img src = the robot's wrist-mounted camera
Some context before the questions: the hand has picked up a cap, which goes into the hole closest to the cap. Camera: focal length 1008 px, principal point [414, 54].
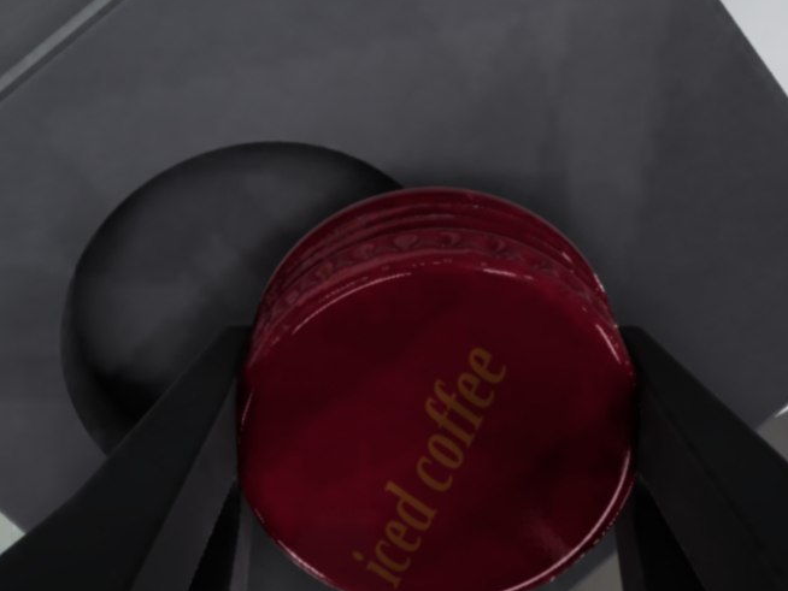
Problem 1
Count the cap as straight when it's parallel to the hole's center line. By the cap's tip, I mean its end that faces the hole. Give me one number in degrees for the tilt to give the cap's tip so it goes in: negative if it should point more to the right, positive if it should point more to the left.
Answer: +11°
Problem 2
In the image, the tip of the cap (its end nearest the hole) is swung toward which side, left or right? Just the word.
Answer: right
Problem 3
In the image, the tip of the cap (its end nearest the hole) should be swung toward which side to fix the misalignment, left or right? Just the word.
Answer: left
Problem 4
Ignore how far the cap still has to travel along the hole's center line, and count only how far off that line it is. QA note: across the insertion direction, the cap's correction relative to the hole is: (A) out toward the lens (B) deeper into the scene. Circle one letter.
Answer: A
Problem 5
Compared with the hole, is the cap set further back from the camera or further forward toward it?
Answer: Further back
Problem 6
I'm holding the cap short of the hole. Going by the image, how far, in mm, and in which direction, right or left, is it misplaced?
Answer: 16.5 mm, right
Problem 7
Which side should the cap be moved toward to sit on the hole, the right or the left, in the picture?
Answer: left
